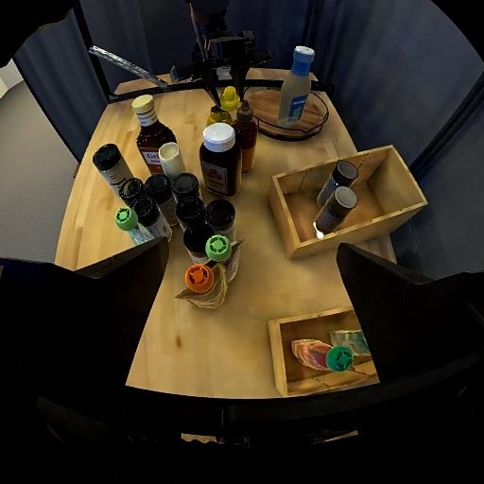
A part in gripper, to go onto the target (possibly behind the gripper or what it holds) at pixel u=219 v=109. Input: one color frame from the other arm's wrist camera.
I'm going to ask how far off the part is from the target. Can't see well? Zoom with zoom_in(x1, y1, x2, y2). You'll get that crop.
zoom_in(190, 50, 290, 150)
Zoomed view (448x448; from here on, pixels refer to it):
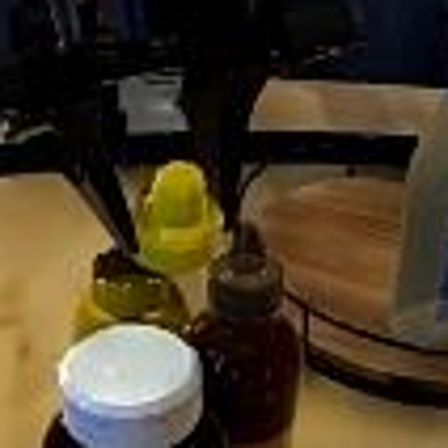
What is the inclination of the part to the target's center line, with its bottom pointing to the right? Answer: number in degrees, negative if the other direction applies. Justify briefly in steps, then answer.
Bottom at [172, 240]
30 mm back along its center line: [177, 196]
If it were straight, that would be at [172, 185]
The difference has a component of 5.3 px to the right
At about 2.41 px/mm, that's 5.3 / 2.41 = 2.2 mm
Its upper end leans asin(2.2 / 30) = 4° that way, so its bottom points to the left
Final answer: -4
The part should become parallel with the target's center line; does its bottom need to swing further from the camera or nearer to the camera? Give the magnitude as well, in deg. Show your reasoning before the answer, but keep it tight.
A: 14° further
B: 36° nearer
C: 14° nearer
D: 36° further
If it were straight, the part would be seen about 56° from end-on
It's seen about 42° from end-on
Its upper end leans 56 - 42 = 14° nearer to the camera, so its bottom points further from the camera
Final answer: C
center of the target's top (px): [130, 265]
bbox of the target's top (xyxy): [90, 243, 170, 288]
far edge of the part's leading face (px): [172, 208]
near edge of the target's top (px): [130, 288]
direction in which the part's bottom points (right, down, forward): [-0.12, 0.13, 0.98]
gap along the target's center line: 6.7 mm
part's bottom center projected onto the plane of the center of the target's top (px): [172, 252]
